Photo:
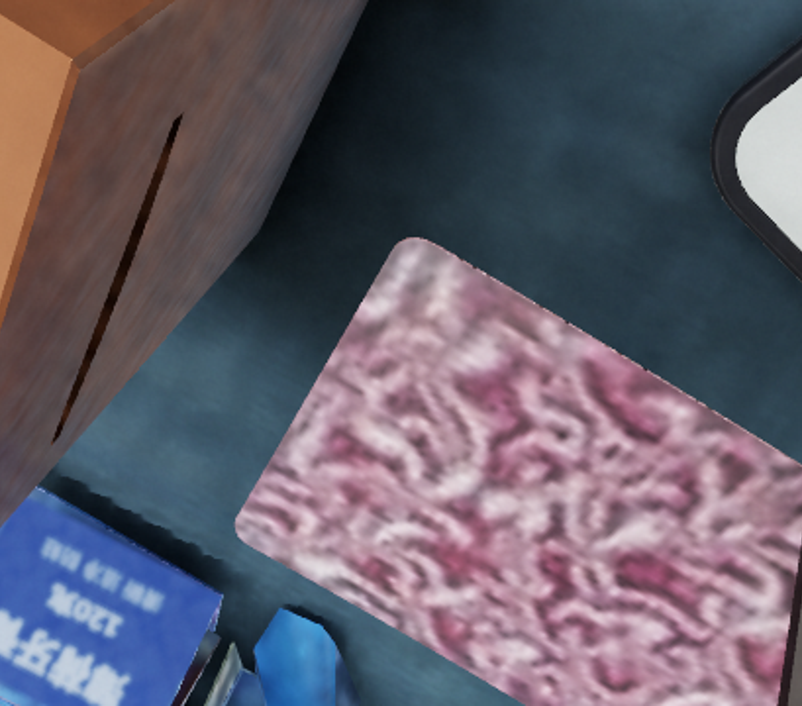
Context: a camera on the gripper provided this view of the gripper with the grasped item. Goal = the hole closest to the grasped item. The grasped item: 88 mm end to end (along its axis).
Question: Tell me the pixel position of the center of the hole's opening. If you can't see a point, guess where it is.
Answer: (114, 293)
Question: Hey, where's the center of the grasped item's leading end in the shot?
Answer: (307, 396)
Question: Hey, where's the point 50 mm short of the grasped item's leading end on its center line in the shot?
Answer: (667, 615)
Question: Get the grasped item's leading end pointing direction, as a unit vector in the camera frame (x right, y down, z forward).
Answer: [-0.85, -0.52, -0.05]
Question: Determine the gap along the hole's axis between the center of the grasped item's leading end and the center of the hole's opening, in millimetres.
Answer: 27.7 mm
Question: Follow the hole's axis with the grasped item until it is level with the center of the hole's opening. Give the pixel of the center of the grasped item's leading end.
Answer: (103, 270)
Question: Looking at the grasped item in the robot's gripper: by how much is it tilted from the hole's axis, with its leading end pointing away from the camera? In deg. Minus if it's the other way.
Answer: -1
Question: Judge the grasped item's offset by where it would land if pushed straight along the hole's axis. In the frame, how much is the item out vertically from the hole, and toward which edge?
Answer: 1.7 mm, toward the top edge
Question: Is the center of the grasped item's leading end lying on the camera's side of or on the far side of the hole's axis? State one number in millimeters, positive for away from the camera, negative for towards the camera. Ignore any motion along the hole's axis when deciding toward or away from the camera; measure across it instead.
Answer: -11.9
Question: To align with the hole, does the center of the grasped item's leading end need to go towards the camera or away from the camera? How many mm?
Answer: Away, 11.9 mm
